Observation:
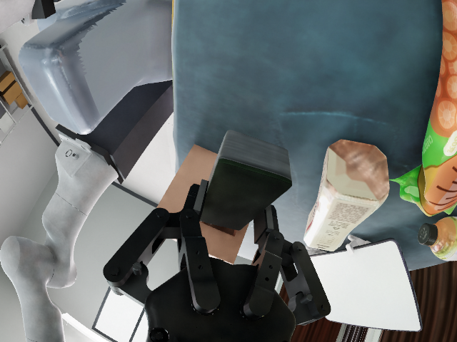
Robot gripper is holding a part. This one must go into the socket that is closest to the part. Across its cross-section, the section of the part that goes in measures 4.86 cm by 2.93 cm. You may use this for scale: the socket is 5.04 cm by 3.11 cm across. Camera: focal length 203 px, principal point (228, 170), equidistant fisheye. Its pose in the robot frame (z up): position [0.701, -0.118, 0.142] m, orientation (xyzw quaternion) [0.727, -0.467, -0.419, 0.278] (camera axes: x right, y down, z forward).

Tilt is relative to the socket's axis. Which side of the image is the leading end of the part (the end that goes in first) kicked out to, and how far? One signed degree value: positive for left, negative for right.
3°
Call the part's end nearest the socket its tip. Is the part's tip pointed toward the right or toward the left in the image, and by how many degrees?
Toward the left, 3°
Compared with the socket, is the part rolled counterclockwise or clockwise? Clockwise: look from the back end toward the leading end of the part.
counterclockwise
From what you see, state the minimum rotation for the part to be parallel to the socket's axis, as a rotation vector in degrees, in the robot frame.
[0, -5, 1]
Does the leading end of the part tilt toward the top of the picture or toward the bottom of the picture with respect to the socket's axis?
down
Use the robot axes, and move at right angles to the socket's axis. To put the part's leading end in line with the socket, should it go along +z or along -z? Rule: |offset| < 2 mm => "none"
none
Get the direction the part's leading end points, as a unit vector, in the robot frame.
[-1.00, 0.01, 0.09]
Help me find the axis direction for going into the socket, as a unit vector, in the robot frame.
[-1.00, 0.00, 0.00]
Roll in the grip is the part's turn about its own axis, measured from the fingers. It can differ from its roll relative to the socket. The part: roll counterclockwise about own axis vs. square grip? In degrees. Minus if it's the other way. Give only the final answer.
-1
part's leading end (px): (220, 214)
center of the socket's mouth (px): (218, 215)
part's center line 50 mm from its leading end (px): (233, 195)
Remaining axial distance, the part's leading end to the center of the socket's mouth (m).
Can't tell exactly from this far: about 0.0000 to 0.0220 m. A closer look would settle it.
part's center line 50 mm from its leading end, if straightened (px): (230, 199)
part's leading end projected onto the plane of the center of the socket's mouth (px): (219, 215)
